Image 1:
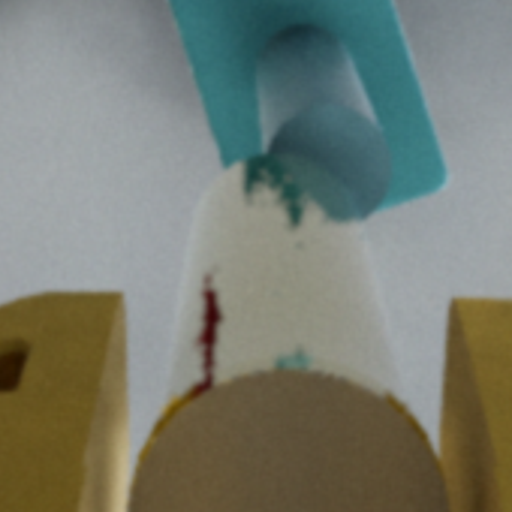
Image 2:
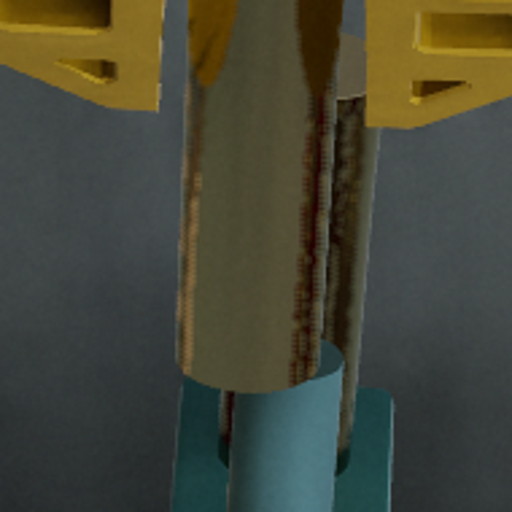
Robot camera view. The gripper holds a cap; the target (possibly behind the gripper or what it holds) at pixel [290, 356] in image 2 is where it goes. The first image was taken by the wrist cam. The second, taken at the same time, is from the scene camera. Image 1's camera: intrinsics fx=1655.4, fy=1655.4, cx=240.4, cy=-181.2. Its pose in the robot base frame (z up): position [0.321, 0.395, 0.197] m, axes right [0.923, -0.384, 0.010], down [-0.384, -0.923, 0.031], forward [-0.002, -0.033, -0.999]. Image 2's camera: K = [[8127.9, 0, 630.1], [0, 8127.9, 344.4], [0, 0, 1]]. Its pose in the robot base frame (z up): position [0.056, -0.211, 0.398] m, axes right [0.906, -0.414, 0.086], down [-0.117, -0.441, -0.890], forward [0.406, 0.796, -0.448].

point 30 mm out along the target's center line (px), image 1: (363, 300)

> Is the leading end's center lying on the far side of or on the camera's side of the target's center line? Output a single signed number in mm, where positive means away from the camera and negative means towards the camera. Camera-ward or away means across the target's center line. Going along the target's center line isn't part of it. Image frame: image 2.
-4.8

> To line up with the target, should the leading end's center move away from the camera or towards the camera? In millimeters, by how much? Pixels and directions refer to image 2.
away, 4.8 mm
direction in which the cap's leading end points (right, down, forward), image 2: [-0.07, 0.89, 0.46]
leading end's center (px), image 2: (247, 359)
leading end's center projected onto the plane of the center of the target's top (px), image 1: (276, 231)
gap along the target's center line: 1.8 mm
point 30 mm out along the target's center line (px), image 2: (314, 44)

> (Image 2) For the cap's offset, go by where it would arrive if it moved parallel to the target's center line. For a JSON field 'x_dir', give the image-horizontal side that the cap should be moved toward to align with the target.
right
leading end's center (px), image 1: (277, 238)
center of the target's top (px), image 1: (328, 168)
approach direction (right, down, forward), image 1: [-0.01, -0.03, 1.00]

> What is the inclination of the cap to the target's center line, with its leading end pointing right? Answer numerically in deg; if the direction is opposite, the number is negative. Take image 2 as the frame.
1

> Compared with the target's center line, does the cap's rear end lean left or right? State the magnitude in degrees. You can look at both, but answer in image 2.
left, 1 degree
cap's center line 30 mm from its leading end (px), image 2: (263, 46)
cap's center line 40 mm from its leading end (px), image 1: (286, 483)
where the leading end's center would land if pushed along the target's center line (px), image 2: (246, 378)

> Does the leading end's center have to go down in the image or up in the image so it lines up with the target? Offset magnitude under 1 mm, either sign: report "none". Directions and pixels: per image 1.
up

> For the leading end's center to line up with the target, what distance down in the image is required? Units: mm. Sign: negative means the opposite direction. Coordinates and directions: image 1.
-4.7
